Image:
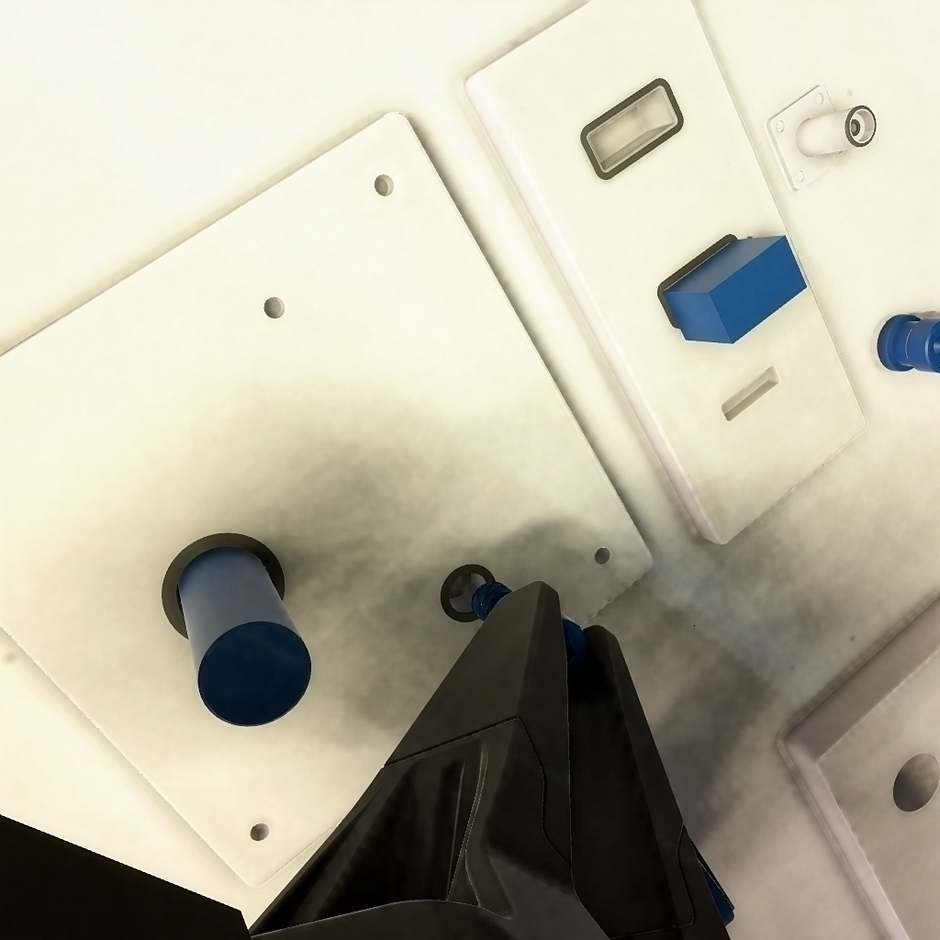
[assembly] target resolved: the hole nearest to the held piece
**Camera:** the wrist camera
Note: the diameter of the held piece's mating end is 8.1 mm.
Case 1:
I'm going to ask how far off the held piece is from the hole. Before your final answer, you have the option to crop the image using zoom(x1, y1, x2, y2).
zoom(430, 530, 540, 640)
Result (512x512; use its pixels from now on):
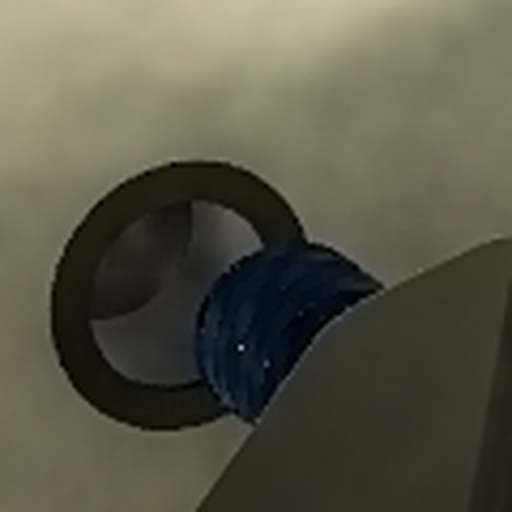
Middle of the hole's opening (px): (183, 296)
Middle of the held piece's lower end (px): (278, 325)
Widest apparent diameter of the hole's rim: 197 px
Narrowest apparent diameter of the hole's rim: 171 px
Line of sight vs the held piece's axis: 30.7°
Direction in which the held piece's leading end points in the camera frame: [-0.38, -0.19, 0.91]
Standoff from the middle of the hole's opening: 8.3 mm
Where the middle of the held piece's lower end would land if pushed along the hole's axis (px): (207, 266)
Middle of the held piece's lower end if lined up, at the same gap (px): (253, 357)
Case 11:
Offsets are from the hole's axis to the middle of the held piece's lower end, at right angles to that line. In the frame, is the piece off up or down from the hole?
up
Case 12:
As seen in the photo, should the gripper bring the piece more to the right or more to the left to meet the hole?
It should bring it more to the left.
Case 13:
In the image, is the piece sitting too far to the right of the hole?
Yes
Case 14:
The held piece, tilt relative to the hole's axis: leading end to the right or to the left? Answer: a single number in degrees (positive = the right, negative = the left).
-0.7
